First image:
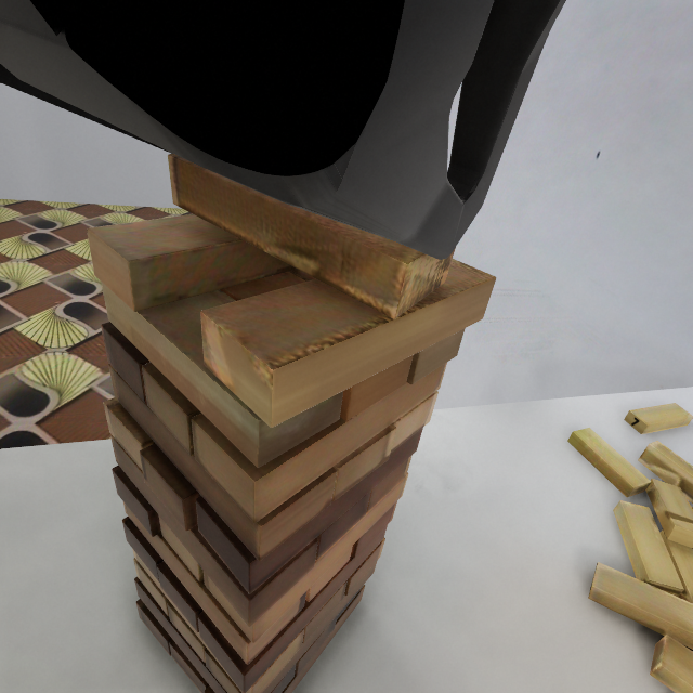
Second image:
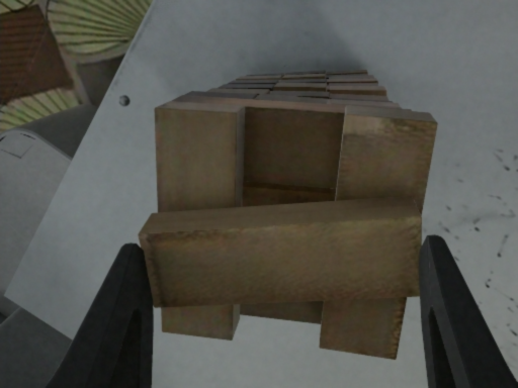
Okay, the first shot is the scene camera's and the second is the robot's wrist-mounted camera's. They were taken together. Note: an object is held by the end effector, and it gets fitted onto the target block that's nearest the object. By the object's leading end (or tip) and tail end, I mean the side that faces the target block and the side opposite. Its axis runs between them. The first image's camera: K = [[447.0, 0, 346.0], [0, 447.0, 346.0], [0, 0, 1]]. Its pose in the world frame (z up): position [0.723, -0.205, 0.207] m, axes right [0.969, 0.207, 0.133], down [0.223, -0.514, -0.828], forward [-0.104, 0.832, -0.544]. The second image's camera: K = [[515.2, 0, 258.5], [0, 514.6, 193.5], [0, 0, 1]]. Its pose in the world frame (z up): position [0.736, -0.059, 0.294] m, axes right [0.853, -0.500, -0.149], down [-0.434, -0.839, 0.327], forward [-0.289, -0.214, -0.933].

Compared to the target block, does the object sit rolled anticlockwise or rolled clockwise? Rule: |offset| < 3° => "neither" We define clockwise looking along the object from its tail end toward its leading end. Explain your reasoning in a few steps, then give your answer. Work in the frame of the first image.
Across its leading end, its midline runs from [207, 195] to [421, 300]
Matched to the target block, that would run from [221, 192] to [409, 308]
So it's rolled about 8° anticlockwise
Answer: anticlockwise
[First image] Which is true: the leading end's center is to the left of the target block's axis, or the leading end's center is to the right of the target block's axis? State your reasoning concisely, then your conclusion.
Leading end at [300, 241], target block at [291, 299]
Gap along the axis ≈ 15.5 mm
Pushed straight on, it lands at [296, 297]
Its miss has a component of 4.6 px to the right
Scale that way ≈ 3.84 px/mm
Offset = 4.6 / 3.84 = 1.2 mm
Answer: right
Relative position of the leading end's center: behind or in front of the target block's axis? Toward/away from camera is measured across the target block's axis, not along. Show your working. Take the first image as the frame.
The first image: leading end at [300, 241], target block at [291, 299]
The second image: leading end at [281, 241], target block at [286, 224]
Let g be the gap along the axis, d the offset away from the first image's camera, and s the offset to the right in the first image
s ≈ 1.2 mm
In the first image it looks 14.2 mm out along the axis: 0.88 g + 0.47 d = 14.2
In the second image it looks -0.2 mm across the axis (right is positive): -0.85 d + 0.52 s = -0.2
Solving: g = 15.6 mm, d = 1.0 mm
Answer: behind
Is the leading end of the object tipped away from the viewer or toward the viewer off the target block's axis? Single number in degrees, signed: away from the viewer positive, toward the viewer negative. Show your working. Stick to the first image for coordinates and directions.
If it were straight, the object would be seen about 69° from end-on
It's seen about 65° from end-on
Its tail end leans 69 - 65 = 4° toward the viewer, so its leading end points away from the viewer
Answer: +4
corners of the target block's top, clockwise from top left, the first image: [224, 288], [291, 270], [358, 309], [291, 335]
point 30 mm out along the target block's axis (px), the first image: [300, 180]
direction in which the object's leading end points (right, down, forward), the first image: [-0.14, 0.78, 0.61]
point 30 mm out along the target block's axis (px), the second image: [274, 271]
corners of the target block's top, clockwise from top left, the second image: [242, 185], [335, 192], [329, 263], [240, 254]
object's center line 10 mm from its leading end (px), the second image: [279, 260]
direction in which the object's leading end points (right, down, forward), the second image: [0.09, -0.38, 0.92]
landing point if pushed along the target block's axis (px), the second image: [287, 220]
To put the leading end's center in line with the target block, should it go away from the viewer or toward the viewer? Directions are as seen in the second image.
away
